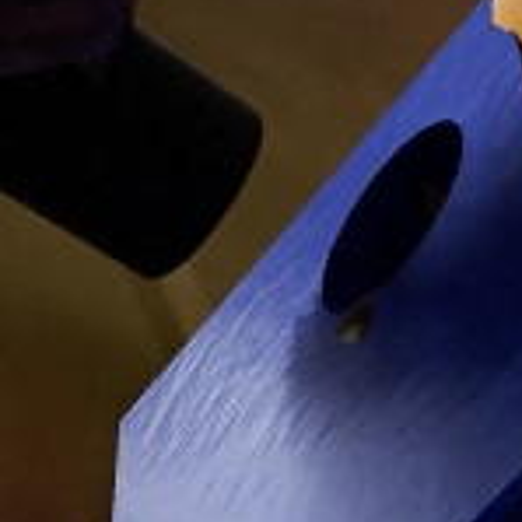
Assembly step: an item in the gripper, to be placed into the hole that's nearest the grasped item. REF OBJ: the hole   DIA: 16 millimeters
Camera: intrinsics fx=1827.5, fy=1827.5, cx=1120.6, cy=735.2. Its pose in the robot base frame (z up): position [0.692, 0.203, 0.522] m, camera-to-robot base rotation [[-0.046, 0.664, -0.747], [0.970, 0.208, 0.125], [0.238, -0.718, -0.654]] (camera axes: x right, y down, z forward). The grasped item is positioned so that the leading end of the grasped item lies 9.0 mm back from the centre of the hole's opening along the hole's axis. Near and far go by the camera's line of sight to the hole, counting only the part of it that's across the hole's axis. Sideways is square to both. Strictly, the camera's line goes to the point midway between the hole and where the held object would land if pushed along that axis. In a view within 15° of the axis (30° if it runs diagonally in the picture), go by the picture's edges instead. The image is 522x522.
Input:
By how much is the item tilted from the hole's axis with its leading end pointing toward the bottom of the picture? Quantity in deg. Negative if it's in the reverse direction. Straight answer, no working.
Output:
0
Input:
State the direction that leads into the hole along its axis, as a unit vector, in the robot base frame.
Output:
[-0.28, 0.75, -0.60]
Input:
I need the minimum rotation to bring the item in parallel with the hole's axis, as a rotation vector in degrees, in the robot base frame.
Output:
[0, 0, 0]
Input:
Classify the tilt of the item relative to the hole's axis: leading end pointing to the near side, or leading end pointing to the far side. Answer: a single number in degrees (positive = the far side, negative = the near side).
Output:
0
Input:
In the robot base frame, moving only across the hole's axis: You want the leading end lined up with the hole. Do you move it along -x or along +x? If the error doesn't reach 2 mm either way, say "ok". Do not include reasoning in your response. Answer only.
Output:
ok
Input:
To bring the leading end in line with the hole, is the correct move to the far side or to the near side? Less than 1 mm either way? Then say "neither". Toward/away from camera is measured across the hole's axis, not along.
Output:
near side
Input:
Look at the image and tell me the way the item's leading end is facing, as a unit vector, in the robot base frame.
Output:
[-0.27, 0.75, -0.60]
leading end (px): [206, 196]
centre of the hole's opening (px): [390, 216]
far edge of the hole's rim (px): [359, 197]
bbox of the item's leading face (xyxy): [146, 111, 268, 283]
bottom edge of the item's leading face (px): [149, 281]
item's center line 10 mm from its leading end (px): [61, 102]
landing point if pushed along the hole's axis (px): [324, 272]
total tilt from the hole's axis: 0°
